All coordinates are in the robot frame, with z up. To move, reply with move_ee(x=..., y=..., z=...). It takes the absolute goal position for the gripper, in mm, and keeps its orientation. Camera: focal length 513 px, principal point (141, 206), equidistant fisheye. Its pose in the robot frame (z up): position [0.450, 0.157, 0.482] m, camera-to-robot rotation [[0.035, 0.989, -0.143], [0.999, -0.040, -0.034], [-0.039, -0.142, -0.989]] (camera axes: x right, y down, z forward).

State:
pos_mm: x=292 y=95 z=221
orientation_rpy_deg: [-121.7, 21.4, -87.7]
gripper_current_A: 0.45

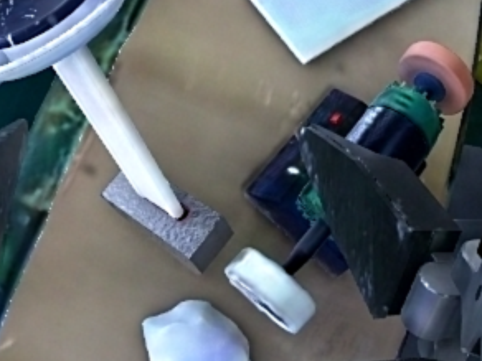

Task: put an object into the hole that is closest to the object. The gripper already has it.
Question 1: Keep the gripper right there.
move_ee(x=292, y=95, z=221)
